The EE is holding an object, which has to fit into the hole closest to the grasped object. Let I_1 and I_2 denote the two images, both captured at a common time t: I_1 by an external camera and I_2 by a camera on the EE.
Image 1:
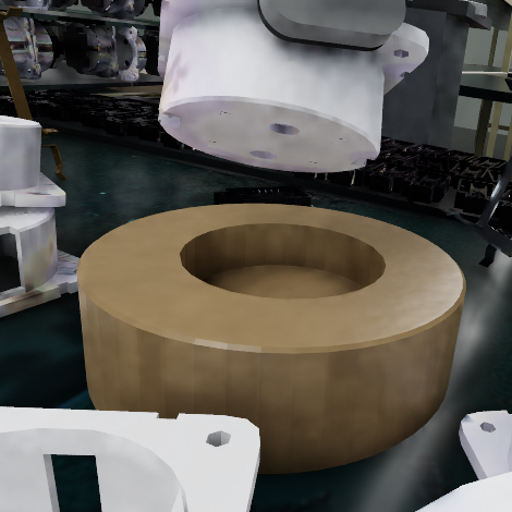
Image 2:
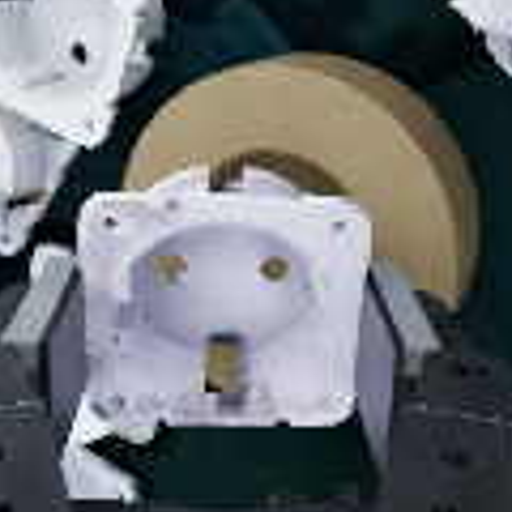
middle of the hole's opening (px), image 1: (286, 255)
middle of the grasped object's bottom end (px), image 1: (273, 143)
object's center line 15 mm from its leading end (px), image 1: (281, 70)
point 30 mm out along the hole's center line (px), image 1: (294, 111)
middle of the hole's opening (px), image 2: (274, 247)
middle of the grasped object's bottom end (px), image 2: (223, 264)
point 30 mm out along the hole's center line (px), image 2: (209, 296)
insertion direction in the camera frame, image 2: [0.41, -0.22, 0.89]
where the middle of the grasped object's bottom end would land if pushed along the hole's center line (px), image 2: (272, 228)
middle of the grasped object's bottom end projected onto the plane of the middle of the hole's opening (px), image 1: (268, 256)
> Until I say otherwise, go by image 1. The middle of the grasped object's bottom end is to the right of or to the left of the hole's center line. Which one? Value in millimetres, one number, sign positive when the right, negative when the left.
-3.8
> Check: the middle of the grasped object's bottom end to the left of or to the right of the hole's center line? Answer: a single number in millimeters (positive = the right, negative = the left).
-3.8
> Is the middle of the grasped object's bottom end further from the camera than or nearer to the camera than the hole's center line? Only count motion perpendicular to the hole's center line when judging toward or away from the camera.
nearer
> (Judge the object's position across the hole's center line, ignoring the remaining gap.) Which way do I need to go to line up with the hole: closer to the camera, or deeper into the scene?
Deeper into the scene.
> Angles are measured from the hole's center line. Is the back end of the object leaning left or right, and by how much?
Right, 4°
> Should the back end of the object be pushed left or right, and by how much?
Left, 4°
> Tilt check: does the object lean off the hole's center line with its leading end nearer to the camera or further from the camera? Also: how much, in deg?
nearer, 27°
